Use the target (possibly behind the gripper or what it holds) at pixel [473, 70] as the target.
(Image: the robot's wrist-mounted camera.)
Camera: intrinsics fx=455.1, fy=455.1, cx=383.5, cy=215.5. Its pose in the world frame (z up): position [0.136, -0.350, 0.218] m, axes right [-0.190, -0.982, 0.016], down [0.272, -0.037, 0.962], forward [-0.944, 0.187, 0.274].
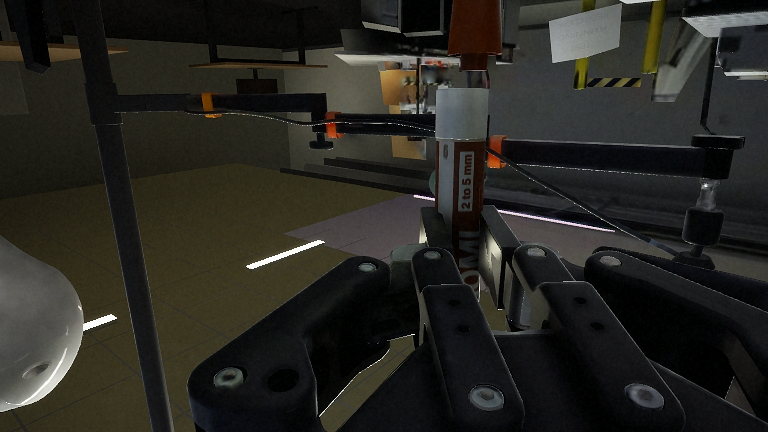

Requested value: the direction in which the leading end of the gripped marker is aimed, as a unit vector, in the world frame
[-0.05, 0.00, -1.00]

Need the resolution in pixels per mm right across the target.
2.9

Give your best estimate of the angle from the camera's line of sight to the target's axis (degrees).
88.4

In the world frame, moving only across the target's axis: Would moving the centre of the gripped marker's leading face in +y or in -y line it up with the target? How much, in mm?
3.7 mm -y

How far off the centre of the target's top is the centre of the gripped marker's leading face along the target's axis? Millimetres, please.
6.2 mm

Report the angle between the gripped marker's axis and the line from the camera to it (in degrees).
87.5

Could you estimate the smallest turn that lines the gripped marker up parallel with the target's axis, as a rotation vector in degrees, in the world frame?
[0, -3, 0]

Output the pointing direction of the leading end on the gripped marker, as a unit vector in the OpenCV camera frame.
[-0.01, -0.97, -0.23]

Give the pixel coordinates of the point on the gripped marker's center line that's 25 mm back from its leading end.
(460, 161)

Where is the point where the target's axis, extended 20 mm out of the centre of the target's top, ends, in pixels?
(471, 128)

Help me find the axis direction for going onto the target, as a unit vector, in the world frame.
[0.00, 0.00, -1.00]

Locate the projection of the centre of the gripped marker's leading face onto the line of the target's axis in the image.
(473, 88)

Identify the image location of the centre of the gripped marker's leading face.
(462, 89)

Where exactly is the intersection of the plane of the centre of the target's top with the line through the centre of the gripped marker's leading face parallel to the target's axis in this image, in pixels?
(462, 70)

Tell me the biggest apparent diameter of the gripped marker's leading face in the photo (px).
52

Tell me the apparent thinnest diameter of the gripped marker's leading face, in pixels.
2
